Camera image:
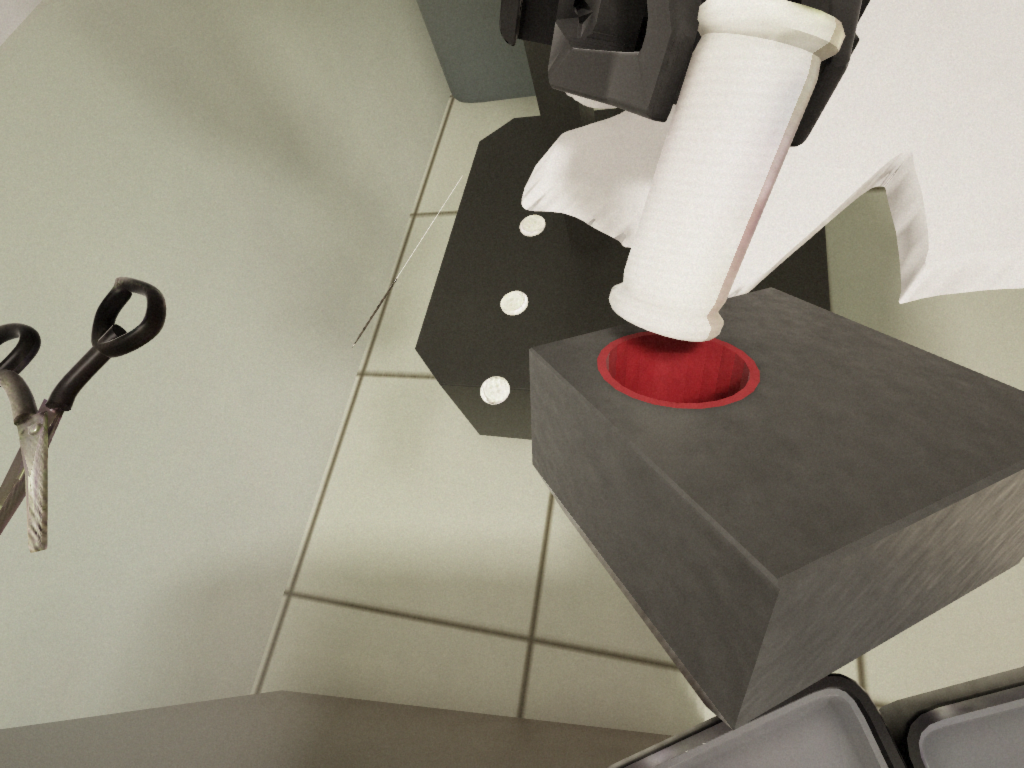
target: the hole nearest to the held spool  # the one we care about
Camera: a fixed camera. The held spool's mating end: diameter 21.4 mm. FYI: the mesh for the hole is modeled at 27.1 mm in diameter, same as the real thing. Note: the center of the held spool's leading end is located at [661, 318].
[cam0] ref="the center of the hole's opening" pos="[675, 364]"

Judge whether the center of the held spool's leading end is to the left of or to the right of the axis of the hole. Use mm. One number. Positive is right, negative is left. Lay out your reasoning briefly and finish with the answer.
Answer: Leading end at [661, 318], hole at [675, 364]
Gap along the axis ≈ 9.2 mm
Pushed straight in, it lands at [657, 360]
Its miss has a component of 19.1 px left
Scale that way ≈ 5.22 px/mm
Offset = 19.1 / 5.22 = 3.7 mm
Final answer: -3.7

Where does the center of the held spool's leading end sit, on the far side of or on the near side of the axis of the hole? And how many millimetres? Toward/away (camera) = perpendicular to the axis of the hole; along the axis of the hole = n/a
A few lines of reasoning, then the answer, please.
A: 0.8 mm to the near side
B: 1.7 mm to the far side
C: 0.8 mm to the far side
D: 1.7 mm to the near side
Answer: Leading end at [661, 318], hole at [675, 364]
Gap along the axis ≈ 9.2 mm
Pushed straight in, it lands at [657, 360]
Its miss has a component of 2.0 px to the far side
Scale that way ≈ 2.44 px/mm
Offset = 2.0 / 2.44 = 0.8 mm
Final answer: C

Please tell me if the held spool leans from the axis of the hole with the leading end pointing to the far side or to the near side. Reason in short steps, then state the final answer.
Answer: If it were straight, the held spool would be seen about 65° from end-on
It's seen about 74° from end-on
Its back end leans 74 - 65 = 9° to the far side, so its leading end points to the near side
Final answer: near side

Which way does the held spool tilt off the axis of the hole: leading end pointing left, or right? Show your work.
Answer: Leading end at [661, 318]
30 mm back along its center line: [723, 153]
If it were straight, that would be at [680, 150]
The difference has a component of 44.1 px right
At about 6.38 px/mm, that's 44.1 / 6.38 = 6.9 mm
Its back end leans asin(6.9 / 30) = 13° that way, so its leading end points left
Final answer: left
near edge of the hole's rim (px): [672, 402]
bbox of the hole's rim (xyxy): [605, 334, 749, 403]
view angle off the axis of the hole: 61 deg
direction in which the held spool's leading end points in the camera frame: [-0.22, 0.87, 0.45]
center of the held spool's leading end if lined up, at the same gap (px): [681, 322]
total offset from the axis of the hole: 3.7 mm
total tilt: 16 deg
